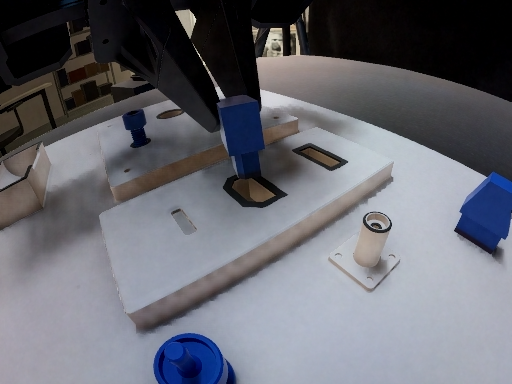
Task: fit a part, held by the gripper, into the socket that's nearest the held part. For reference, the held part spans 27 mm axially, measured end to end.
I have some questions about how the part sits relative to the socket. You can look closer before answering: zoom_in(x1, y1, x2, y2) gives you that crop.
zoom_in(140, 70, 320, 250)
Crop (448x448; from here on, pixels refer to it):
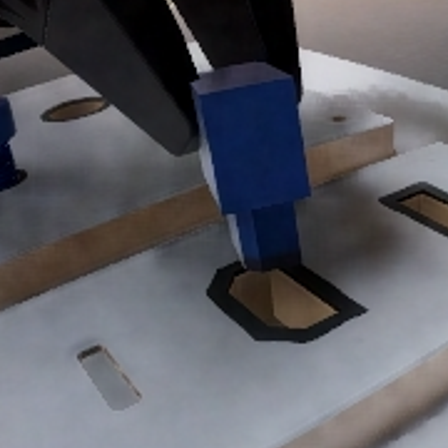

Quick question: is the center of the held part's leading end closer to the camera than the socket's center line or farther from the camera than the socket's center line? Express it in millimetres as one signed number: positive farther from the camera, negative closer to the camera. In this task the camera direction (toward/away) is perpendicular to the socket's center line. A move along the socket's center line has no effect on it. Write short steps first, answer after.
Lower end at (263, 248), socket at (275, 294)
Gap along the axis ≈ 3.5 mm
Pushed straight in, it lands at (265, 267)
Its miss has a component of 28.1 px farther from the camera
Scale that way ≈ 3.69 px/mm
Offset = 28.1 / 3.69 = 7.6 mm
Final answer: 7.6

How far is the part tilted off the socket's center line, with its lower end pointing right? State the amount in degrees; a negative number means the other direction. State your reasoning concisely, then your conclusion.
Lower end at (263, 248)
20 mm back along its center line: (241, 120)
If it were straight, that would be at (251, 124)
The difference has a component of 9.3 px left
At about 7.19 px/mm, that's 9.3 / 7.19 = 1.3 mm
Its back end leans asin(1.3 / 20) = 4° that way, so its lower end points right
Final answer: 4

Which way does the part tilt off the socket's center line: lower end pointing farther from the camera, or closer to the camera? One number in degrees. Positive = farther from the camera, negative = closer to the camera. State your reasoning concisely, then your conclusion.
Lower end at (263, 248)
20 mm back along its center line: (241, 120)
If it were straight, that would be at (251, 124)
The difference has a component of 5.8 px farther from the camera
At about 2.39 px/mm, that's 5.8 / 2.39 = 2.4 mm
Its back end leans asin(2.4 / 20) = 7° that way, so its lower end points closer to the camera
Final answer: -7
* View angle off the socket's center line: 55°
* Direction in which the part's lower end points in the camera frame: [0.14, 0.86, 0.48]
